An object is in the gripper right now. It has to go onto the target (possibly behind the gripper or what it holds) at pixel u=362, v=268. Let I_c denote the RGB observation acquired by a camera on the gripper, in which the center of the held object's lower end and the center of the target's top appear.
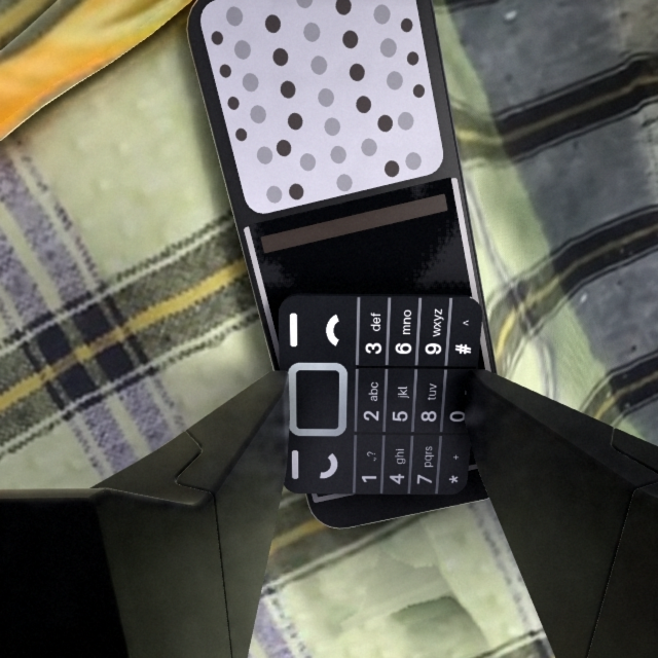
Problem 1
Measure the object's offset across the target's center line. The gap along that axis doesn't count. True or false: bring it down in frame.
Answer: False

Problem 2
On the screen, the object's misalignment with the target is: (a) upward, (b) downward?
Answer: (b) downward

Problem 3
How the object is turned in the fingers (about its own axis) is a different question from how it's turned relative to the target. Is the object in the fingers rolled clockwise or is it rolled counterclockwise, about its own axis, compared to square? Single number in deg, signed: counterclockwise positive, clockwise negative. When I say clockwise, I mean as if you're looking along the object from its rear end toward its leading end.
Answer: -1

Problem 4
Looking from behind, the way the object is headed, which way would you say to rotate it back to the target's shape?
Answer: Counterclockwise.
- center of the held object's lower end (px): x=376, y=395
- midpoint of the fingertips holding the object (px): x=372, y=393
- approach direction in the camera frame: [0.01, -0.19, 0.98]
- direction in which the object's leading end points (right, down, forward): [0.00, -0.27, 0.96]

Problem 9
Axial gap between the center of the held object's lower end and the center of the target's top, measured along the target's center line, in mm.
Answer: Hard to tell from nearly end-on: probably 0 to 9 mm. A side view would settle it.
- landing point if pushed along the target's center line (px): x=375, y=391
